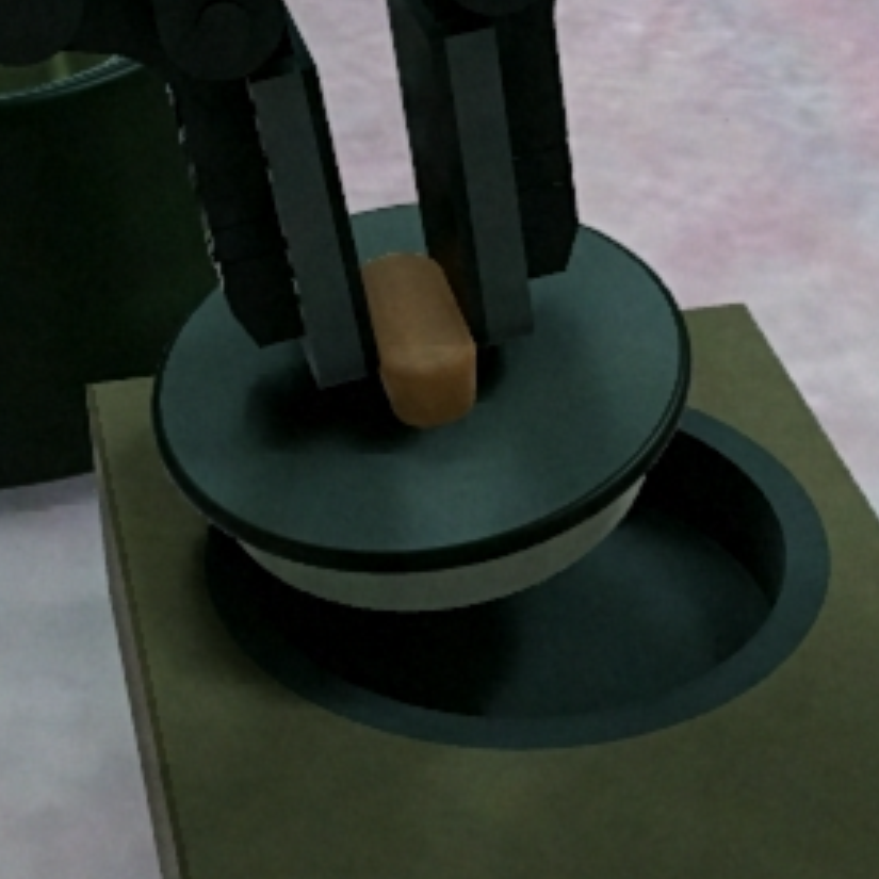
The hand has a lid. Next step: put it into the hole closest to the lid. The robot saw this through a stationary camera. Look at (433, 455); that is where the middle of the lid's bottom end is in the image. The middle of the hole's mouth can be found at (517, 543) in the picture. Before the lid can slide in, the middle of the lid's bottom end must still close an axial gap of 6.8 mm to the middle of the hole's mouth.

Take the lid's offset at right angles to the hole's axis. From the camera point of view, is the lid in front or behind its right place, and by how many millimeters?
Behind, 7.4 mm

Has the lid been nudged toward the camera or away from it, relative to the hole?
Away from it

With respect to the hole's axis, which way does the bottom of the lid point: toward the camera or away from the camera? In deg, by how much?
9° away

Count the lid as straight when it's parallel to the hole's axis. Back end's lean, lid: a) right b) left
b

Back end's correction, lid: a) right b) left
a
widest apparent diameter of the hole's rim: 537 px
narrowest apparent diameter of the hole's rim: 321 px
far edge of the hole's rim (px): (513, 396)
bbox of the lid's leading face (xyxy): [218, 315, 651, 614]
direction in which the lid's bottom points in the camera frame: [0.09, 0.72, 0.69]
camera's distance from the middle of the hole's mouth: 27.4 cm
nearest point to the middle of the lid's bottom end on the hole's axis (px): (517, 493)
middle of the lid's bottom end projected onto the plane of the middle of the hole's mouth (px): (434, 504)
